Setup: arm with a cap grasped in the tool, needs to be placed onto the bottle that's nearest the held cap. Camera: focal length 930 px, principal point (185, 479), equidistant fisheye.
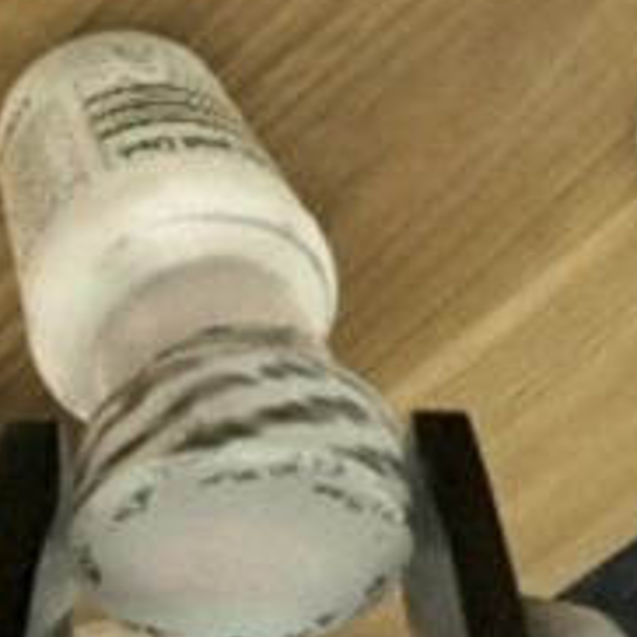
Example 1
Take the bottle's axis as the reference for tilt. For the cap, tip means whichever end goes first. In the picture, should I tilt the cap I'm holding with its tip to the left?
Yes
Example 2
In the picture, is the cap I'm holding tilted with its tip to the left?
No
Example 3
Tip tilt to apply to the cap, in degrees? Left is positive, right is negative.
+14°
